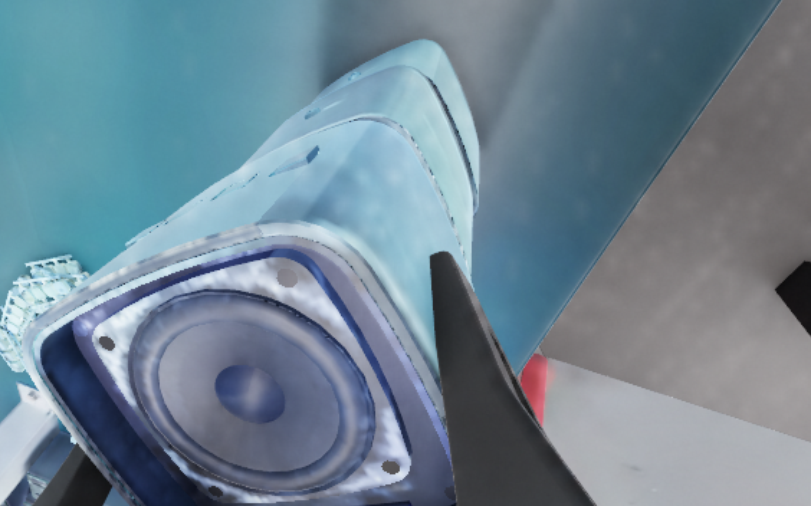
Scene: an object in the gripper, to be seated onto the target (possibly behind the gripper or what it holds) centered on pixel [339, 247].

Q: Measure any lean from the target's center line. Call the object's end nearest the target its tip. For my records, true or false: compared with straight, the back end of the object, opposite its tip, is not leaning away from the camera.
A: True
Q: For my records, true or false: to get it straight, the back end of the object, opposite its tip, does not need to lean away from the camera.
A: False
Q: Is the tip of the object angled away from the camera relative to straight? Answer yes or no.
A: yes
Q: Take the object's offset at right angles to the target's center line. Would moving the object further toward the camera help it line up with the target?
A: No
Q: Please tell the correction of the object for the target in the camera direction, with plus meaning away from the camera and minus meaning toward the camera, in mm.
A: +8.2 mm
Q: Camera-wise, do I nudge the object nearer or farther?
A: farther
